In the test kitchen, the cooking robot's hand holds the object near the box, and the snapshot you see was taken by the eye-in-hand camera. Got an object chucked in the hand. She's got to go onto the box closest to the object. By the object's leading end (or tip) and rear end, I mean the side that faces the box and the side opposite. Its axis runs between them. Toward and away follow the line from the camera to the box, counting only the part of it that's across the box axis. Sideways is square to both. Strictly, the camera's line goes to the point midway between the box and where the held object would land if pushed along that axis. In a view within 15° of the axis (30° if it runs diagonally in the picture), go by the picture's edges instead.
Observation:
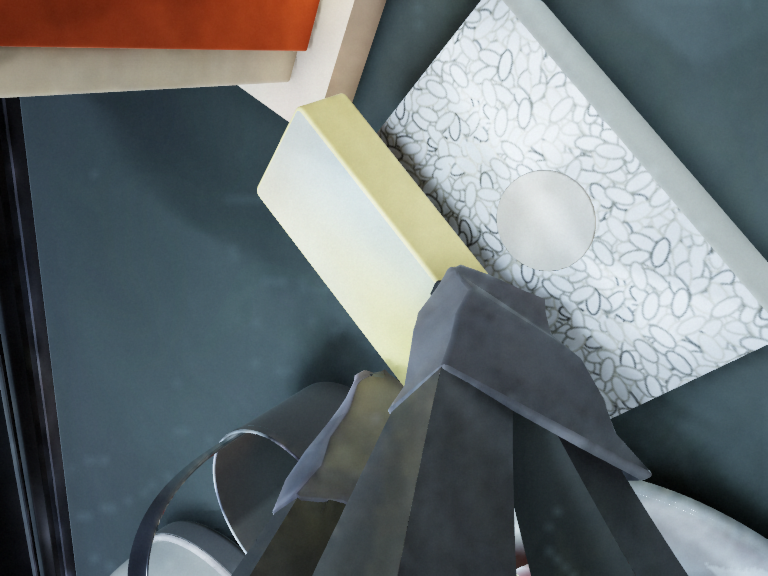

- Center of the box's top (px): (542, 222)
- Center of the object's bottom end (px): (439, 292)
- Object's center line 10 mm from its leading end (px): (405, 316)
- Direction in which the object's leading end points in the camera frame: [0.65, -0.43, 0.62]
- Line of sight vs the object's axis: 47°
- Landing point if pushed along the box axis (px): (461, 279)
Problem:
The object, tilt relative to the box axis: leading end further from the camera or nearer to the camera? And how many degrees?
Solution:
10° nearer
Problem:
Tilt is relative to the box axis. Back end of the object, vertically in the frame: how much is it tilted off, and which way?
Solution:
5°, down
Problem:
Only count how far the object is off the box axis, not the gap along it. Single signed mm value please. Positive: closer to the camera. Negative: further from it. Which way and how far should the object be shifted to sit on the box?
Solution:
20.6
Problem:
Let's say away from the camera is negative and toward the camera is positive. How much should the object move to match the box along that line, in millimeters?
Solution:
+20.6 mm
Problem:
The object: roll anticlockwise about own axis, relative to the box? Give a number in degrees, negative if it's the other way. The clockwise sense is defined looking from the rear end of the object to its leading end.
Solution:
-1
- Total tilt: 12°
